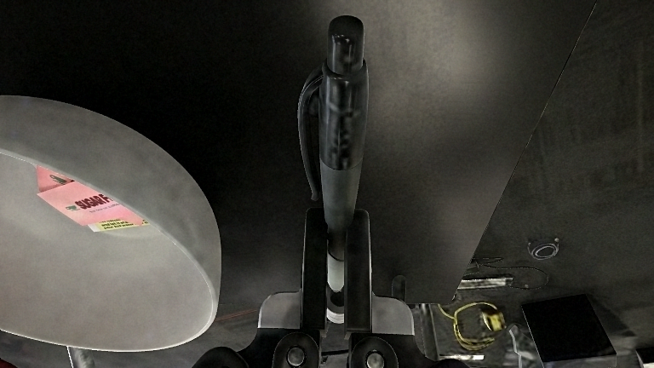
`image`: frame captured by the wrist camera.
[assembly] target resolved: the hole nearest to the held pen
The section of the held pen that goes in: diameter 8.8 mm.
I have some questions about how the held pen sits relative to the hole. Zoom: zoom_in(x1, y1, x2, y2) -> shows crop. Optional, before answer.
zoom_in(290, 240, 390, 340)
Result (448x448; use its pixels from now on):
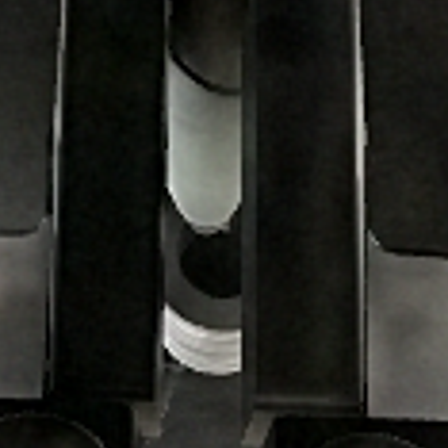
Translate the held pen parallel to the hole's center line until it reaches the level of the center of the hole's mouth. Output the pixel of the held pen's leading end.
(205, 229)
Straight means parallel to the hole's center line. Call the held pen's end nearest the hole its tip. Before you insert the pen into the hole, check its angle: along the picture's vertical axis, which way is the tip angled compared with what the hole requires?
Down
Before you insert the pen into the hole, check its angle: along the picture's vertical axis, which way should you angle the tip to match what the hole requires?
Up
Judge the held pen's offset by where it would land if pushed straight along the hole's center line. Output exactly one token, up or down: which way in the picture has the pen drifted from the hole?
up
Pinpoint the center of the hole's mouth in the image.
(223, 249)
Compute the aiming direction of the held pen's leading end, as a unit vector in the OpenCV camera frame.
[0.01, 0.54, 0.84]
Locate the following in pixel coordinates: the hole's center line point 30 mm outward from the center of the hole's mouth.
(229, 191)
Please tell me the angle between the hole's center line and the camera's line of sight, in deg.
10.7°
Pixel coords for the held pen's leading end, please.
(205, 217)
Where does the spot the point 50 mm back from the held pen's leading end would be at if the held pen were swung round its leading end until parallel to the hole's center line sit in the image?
(213, 94)
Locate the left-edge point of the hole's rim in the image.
(176, 249)
